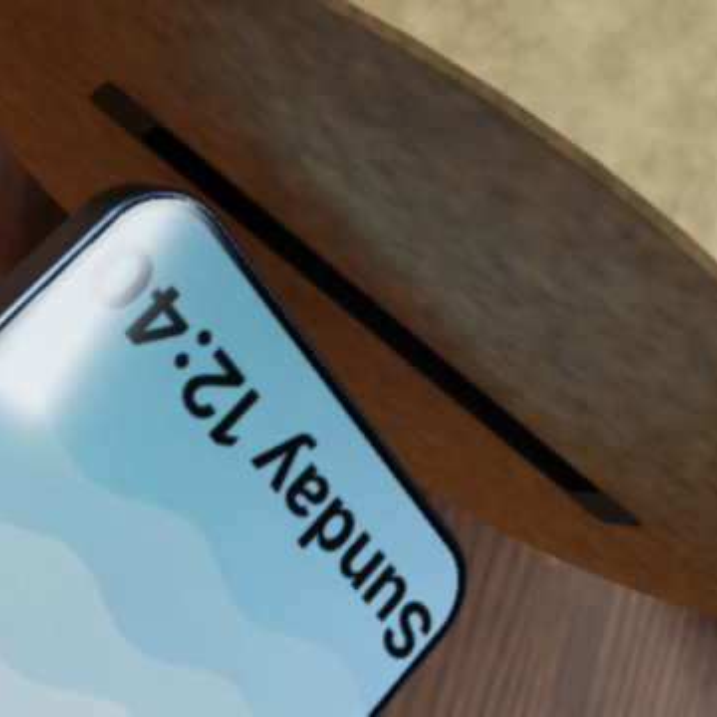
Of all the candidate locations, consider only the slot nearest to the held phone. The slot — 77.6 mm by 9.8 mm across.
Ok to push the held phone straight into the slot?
Not yet. Swing the held phone's tail end 8° right and 4° away from the camera, pivoting on its leading end. Twist it 17° counterclockwise, as seen from its tail end. Shift the held phone 7.8 mm away from the camera. Then push it straight in.
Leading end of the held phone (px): (331, 383)
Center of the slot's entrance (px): (378, 321)
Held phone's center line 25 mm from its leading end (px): (195, 530)
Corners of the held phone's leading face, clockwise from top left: (163, 178), (197, 182), (477, 561), (440, 545)
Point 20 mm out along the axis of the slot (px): (294, 444)
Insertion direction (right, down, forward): [0.55, -0.80, 0.26]
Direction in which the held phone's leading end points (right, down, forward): [0.65, -0.69, 0.32]
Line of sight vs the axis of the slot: 73°

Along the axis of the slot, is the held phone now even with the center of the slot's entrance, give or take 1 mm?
No
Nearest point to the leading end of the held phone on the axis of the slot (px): (326, 397)
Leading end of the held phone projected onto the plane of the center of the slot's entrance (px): (385, 305)
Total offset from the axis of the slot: 7.8 mm
